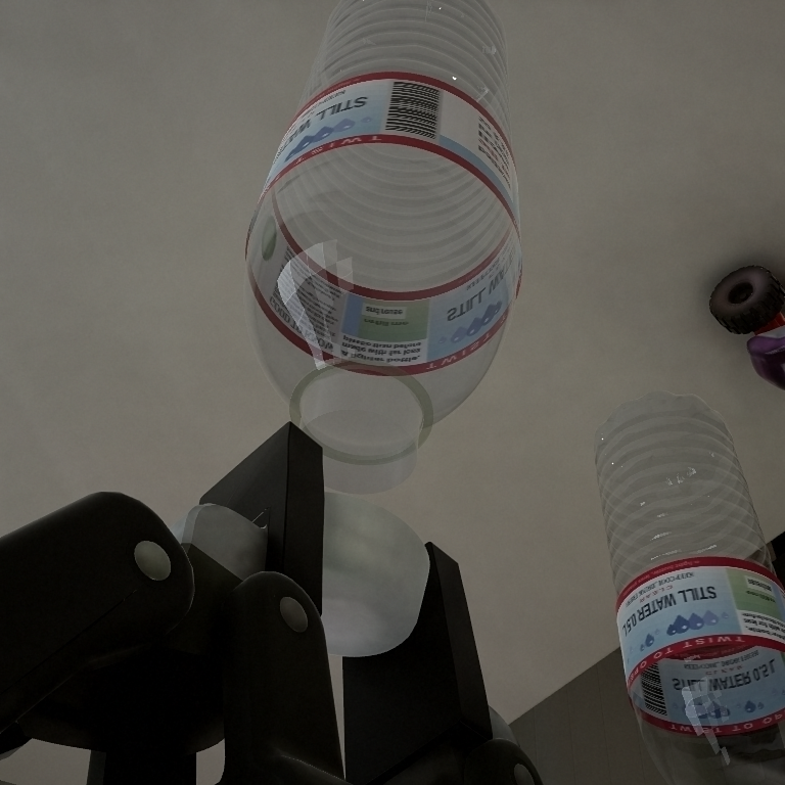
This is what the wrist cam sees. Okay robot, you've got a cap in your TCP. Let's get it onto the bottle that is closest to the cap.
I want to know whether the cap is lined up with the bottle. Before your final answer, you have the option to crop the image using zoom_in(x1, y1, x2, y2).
zoom_in(140, 300, 480, 640)
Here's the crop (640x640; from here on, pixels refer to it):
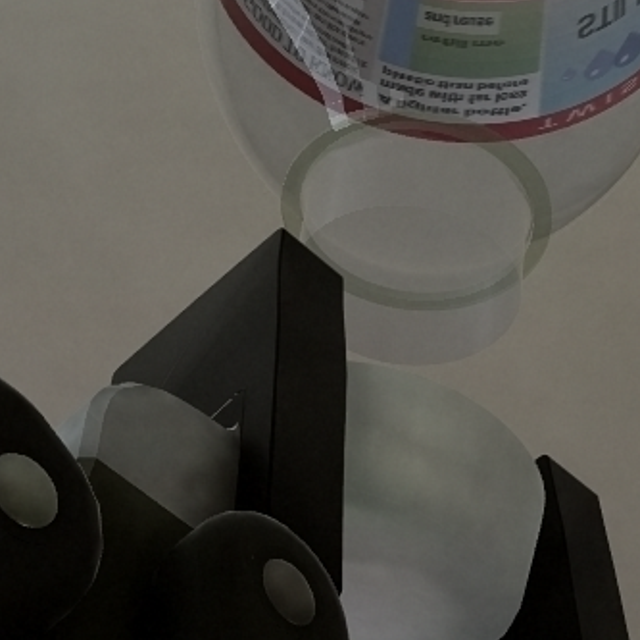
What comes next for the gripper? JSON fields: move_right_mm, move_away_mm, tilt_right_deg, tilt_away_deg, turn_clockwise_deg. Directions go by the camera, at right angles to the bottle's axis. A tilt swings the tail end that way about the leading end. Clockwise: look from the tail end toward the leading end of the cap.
{"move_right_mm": 0.3, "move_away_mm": 4.2, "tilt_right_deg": 7, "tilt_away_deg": -2, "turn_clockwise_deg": 0}
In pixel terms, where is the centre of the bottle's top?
[407, 289]
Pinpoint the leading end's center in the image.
[379, 468]
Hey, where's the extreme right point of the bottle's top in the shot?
[522, 304]
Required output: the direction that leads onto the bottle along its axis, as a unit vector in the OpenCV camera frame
[0.06, -0.67, 0.74]
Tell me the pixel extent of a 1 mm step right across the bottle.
10.3
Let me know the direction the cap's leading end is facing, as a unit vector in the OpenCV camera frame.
[0.19, -0.68, 0.71]
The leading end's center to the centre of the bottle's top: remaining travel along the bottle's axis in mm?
24.9 mm
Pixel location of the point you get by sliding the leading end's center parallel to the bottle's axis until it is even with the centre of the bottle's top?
[407, 259]
